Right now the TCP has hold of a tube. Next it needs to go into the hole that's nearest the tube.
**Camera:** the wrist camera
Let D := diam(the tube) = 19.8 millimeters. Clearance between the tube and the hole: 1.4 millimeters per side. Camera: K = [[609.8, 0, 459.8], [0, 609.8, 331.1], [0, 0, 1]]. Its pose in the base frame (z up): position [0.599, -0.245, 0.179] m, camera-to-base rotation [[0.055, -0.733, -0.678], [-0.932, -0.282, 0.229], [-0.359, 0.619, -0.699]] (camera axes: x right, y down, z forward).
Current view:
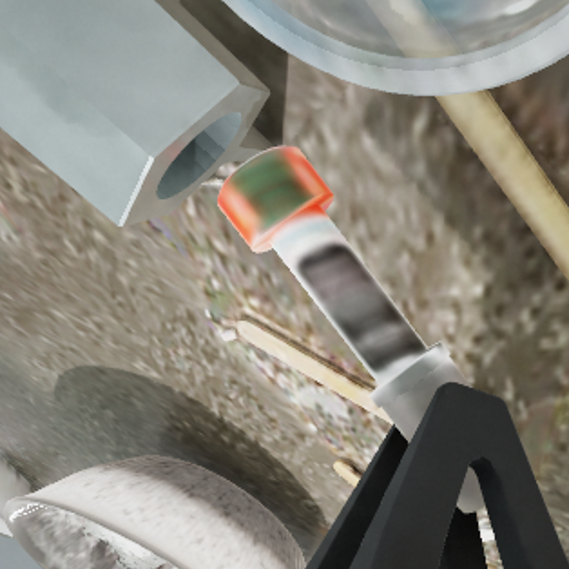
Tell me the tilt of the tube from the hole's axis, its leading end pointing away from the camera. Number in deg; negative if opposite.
8.7
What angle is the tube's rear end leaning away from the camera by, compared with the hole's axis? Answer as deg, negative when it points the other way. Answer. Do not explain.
-8.7
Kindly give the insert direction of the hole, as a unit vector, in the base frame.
[0.60, 0.80, 0.00]
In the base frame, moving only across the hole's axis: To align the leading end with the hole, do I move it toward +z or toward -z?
+z
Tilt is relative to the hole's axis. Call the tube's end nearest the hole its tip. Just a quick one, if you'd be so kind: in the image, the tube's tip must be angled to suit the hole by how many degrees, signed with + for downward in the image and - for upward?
+10.5°
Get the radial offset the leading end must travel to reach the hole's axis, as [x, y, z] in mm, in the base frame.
[-0.5, 0.4, 6.2]
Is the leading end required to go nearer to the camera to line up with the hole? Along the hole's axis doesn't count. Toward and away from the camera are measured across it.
Yes
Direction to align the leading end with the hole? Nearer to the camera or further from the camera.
Nearer
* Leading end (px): (255, 173)
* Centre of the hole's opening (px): (200, 156)
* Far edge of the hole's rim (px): (211, 165)
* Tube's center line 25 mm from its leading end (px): (331, 271)
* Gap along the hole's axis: 8.8 mm
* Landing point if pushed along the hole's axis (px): (221, 141)
